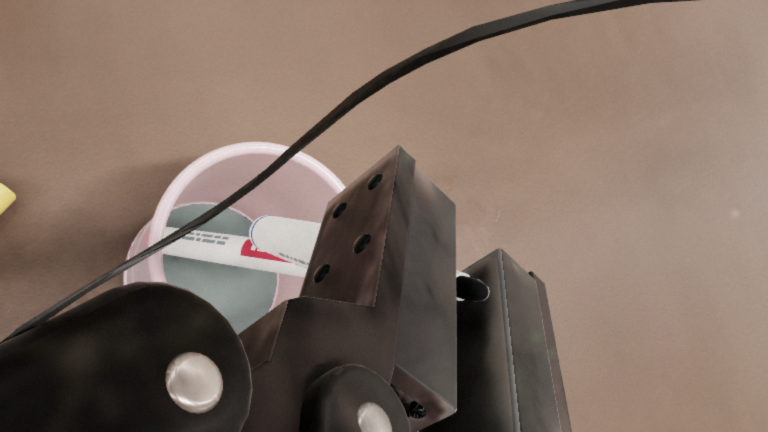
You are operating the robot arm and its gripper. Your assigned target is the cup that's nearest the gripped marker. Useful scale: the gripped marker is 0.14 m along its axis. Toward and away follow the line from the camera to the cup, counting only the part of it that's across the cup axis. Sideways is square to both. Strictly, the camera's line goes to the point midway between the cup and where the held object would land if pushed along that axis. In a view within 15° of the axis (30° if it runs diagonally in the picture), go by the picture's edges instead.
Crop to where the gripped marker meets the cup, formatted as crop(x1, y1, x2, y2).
crop(50, 30, 450, 430)
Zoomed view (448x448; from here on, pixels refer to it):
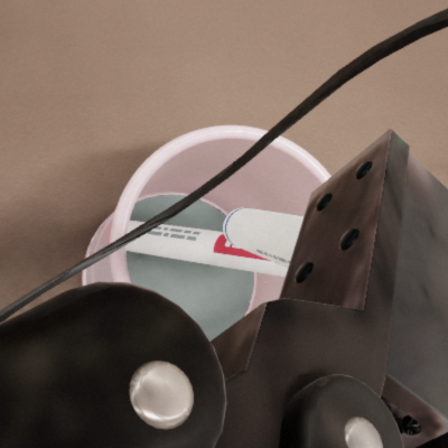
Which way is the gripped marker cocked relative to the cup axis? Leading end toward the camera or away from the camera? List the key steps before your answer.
Leading end at x=238, y=226
50 mm back along its center line: x=286, y=239
If it were straight, that would be at x=298, y=196
The difference has a component of 25.6 px toward the camera
At about 3.29 px/mm, that's 25.6 / 3.29 = 7.8 mm
Its back end leans asin(7.8 / 50) = 9° that way, so its leading end points away from the camera
Final answer: Away
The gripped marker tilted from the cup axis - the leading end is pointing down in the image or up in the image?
Up
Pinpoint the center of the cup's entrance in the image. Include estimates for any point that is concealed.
x=248, y=248
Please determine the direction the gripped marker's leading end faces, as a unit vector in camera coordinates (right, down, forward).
[-0.45, -0.05, 0.89]
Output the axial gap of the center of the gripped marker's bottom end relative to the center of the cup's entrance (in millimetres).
1.4 mm
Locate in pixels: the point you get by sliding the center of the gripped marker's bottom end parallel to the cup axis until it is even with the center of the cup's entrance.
x=237, y=227
